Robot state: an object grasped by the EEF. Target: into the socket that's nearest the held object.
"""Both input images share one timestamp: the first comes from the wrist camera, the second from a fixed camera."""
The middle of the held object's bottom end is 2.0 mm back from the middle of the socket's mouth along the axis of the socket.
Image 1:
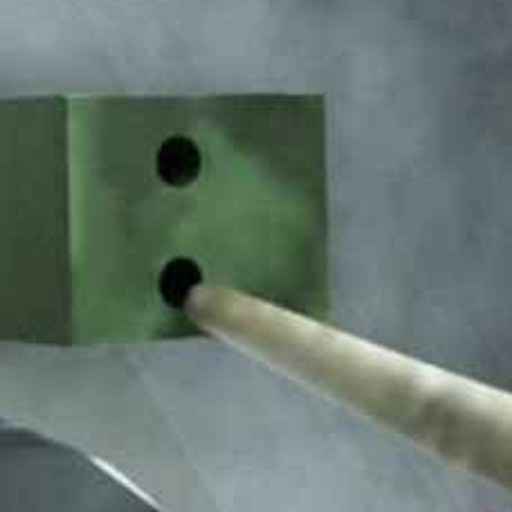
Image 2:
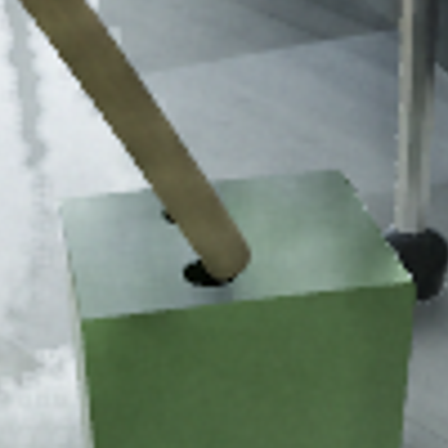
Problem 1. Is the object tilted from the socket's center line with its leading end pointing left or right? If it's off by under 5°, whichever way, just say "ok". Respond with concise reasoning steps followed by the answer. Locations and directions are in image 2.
Leading end at [234, 267]
20 mm back along its center line: [147, 134]
If it were straight, that would be at [229, 108]
The difference has a component of 82.6 px left
At about 9.29 px/mm, that's 82.6 / 9.29 = 8.9 mm
Its rear end leans asin(8.9 / 20) = 26° that way, so its leading end points right
=> Right

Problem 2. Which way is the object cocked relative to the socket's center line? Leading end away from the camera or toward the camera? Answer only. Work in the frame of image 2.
Away

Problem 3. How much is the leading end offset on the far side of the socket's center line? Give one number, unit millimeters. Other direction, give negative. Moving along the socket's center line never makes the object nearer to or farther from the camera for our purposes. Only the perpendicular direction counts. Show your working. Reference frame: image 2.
Image 2: leading end at [234, 267], socket at [210, 272]
Image 1: leading end at [206, 304], socket at [181, 283]
Let g be the gap along the axis, d the offset away from image 2's camera, and s the offset to the right in image 2
s ≈ 2.8 mm
In image 2 it looks 0.5 mm out along the axis: 0.86 g + 0.52 d - 0.01 s = 0.5
In image 1 it looks 2.5 mm across the axis (down is positive): -1.0 d + 0.09 s = 2.5
Solving: g = 2.0 mm, d = -2.2 mm
=> -2.2
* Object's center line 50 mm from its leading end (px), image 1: [265, 329]
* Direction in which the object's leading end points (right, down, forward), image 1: [-0.09, 0.01, 1.00]
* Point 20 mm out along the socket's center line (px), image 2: [203, 117]
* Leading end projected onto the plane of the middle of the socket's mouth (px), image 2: [234, 281]
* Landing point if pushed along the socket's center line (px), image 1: [197, 303]
